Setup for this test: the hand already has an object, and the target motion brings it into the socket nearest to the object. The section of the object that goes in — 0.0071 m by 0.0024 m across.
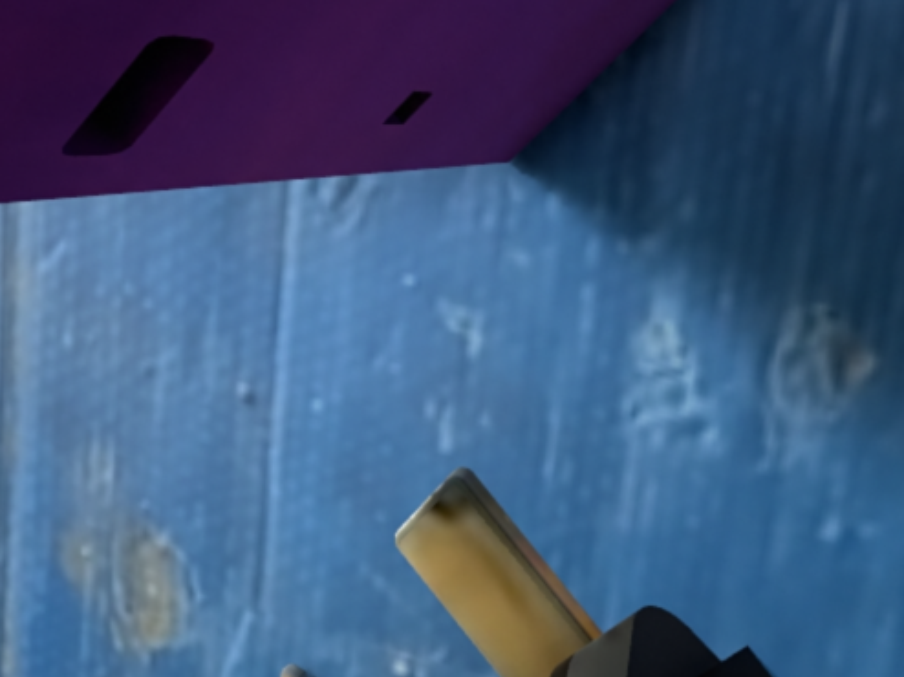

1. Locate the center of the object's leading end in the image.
(423, 495)
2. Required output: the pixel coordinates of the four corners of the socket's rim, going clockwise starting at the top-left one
(156, 33), (221, 41), (124, 154), (54, 156)
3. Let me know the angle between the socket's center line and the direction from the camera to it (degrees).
64
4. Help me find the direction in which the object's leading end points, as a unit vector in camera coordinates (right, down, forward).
[-0.63, -0.78, 0.02]
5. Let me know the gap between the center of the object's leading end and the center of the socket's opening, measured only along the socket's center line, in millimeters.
32.5
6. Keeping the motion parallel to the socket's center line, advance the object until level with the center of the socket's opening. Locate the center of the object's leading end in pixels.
(126, 123)
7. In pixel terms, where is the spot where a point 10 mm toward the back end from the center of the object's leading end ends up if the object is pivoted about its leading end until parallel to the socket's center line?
(520, 616)
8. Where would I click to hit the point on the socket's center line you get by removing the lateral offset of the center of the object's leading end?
(443, 477)
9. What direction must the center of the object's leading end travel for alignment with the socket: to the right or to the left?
right
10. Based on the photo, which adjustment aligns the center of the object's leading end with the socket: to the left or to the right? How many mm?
1.7 mm right
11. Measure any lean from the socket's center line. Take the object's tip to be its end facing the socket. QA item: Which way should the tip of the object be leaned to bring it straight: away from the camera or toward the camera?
The tip should be leaned 5° away from the camera.
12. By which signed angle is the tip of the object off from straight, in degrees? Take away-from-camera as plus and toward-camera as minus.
-5°
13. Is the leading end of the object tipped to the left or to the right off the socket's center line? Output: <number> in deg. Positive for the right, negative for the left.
0
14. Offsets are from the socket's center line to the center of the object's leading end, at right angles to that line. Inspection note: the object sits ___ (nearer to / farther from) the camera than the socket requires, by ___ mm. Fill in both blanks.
Farther from, 2.1 mm
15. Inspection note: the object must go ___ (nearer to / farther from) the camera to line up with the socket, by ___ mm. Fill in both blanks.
Nearer to, 2.1 mm
